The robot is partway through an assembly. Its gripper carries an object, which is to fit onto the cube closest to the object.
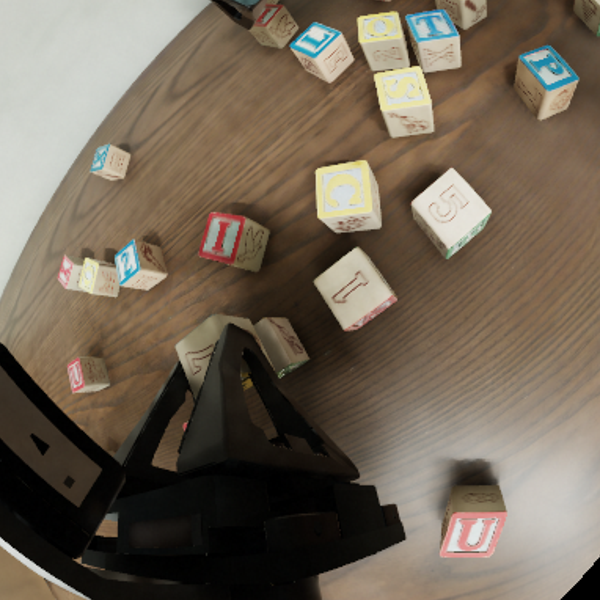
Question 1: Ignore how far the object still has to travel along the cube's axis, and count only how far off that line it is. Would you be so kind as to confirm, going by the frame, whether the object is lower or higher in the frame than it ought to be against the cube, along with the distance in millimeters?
Lower, 2 mm
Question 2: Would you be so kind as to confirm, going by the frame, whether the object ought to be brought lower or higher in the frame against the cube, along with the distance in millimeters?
Higher, 2 mm
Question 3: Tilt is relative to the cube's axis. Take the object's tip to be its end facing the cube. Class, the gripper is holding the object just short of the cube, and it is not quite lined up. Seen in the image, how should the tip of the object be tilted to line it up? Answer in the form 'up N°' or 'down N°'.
up 4°
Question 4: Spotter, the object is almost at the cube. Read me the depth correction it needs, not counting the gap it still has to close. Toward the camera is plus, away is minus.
+2 mm
